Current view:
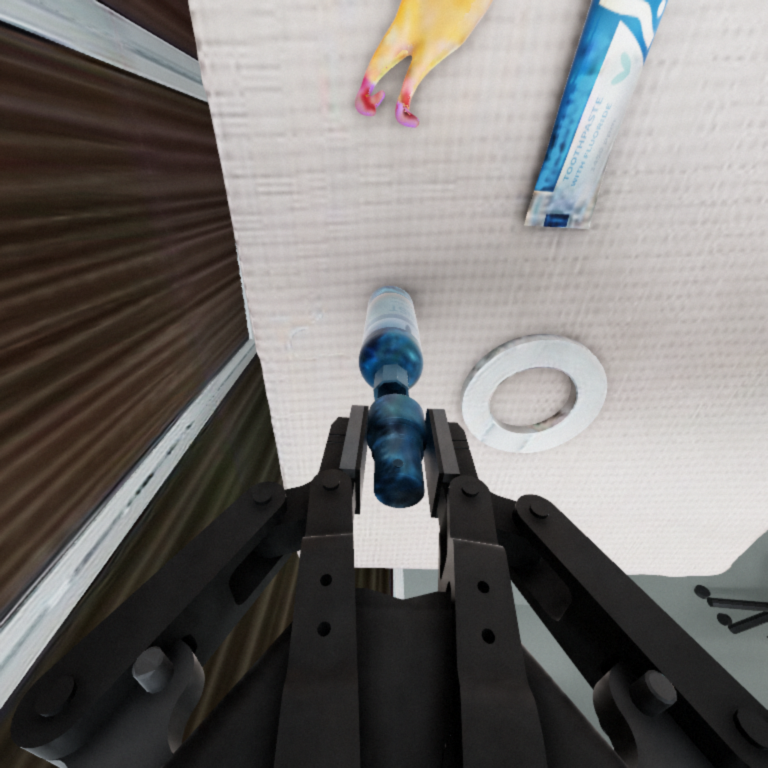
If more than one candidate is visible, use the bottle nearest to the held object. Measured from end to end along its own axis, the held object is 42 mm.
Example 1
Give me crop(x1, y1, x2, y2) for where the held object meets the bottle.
crop(320, 350, 550, 580)
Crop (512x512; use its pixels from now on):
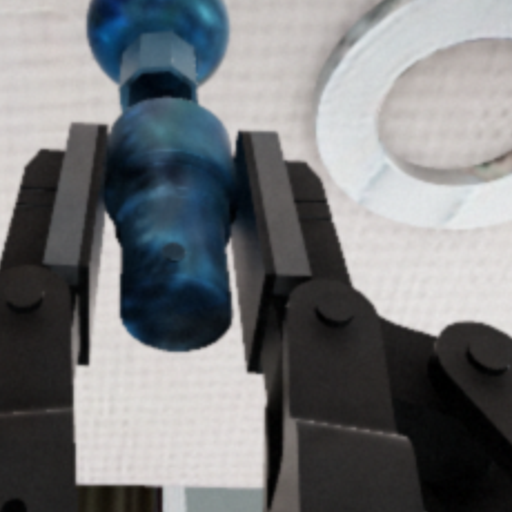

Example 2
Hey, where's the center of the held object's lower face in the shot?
[169, 145]

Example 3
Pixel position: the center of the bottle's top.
[158, 101]

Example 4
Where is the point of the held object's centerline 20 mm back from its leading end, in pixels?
[169, 216]

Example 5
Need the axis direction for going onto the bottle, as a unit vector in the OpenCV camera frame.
[0.02, -0.52, 0.85]

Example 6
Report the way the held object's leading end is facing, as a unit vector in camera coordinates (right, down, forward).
[0.03, -0.54, 0.84]

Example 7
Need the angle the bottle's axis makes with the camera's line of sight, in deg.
33

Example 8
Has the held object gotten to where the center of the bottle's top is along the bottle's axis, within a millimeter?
No

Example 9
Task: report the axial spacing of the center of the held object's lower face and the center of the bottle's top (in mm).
24

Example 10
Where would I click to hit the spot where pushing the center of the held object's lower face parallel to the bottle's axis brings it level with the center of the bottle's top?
[168, 81]

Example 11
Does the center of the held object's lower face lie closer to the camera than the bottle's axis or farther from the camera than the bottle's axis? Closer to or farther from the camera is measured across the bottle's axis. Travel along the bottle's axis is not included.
Closer

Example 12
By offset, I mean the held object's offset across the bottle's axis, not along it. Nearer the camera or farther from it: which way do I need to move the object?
Farther from it.
